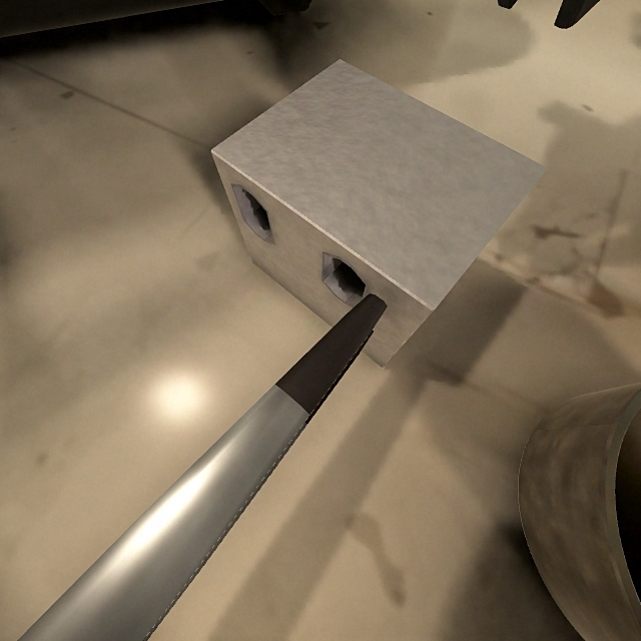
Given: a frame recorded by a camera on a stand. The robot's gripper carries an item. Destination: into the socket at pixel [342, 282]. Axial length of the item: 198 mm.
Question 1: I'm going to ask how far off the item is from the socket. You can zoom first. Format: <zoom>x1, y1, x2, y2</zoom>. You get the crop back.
<zoom>170, 180, 470, 480</zoom>
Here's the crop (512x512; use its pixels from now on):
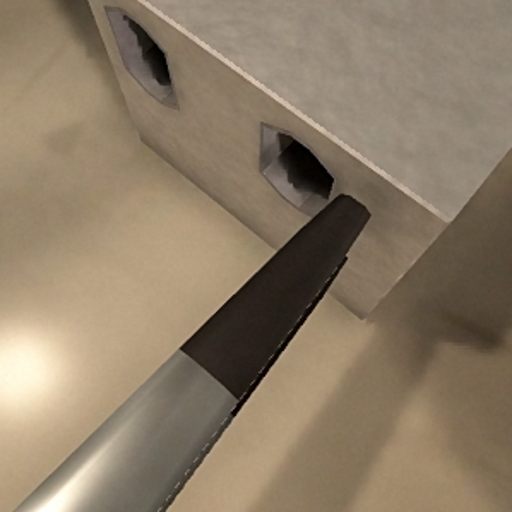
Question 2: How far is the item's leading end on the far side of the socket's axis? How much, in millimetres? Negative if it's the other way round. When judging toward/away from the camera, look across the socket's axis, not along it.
-6.4
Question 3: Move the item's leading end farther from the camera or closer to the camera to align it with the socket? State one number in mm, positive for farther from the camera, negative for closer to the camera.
6.4
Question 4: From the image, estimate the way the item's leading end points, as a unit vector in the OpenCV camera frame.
[0.63, -0.66, 0.41]
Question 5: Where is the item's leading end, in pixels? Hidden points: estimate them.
[343, 229]
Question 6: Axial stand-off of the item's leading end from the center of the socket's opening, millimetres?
4.0 mm
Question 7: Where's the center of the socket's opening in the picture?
[294, 175]
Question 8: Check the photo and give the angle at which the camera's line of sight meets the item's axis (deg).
58
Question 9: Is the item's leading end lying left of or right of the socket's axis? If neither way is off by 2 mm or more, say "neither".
Right
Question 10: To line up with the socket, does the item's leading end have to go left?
Yes
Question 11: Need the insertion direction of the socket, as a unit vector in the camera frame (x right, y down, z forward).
[0.66, -0.70, 0.28]
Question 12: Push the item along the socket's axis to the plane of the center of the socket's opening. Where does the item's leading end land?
[360, 211]
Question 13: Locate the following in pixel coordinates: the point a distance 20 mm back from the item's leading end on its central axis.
[259, 327]
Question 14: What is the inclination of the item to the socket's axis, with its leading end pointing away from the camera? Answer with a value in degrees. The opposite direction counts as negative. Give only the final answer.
8
